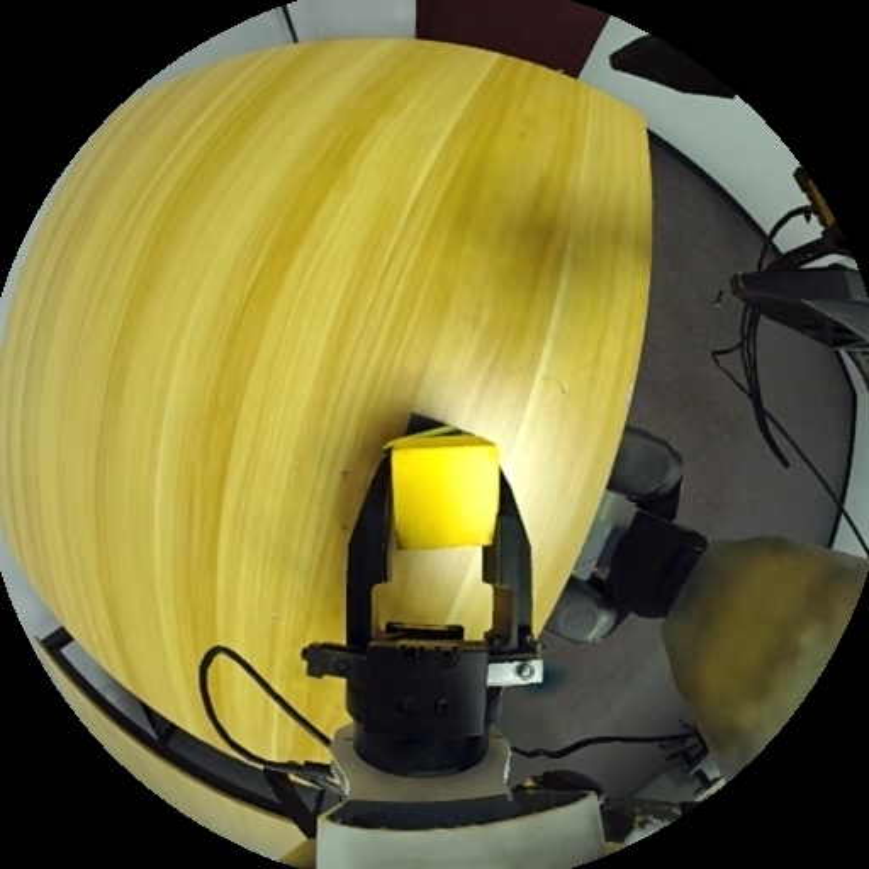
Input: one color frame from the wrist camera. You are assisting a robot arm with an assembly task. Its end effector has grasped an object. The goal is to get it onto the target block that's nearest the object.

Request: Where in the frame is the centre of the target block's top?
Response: (431,478)
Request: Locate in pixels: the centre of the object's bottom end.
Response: (440,476)
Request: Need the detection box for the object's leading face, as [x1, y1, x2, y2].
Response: [398, 434, 479, 516]
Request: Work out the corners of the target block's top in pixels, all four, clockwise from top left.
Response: (380,449), (460,427), (480,504), (403,525)
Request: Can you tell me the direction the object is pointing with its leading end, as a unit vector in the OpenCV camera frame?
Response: [-0.04, -0.07, 1.00]
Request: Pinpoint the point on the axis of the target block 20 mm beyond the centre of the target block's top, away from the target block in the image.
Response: (433,487)
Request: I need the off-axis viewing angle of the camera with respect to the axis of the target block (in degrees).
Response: 11
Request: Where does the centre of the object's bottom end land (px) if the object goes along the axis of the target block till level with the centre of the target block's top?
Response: (440,476)
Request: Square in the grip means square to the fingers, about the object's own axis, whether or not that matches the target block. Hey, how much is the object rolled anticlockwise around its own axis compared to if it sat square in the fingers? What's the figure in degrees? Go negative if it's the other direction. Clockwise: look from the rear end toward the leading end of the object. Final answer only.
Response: 6
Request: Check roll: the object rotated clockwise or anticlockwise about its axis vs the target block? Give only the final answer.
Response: Clockwise
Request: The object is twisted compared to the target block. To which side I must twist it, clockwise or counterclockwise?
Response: Counterclockwise
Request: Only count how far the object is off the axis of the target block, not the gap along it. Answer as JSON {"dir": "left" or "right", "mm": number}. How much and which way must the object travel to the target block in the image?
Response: {"dir": "left", "mm": 4.2}
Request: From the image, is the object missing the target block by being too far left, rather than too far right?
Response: No
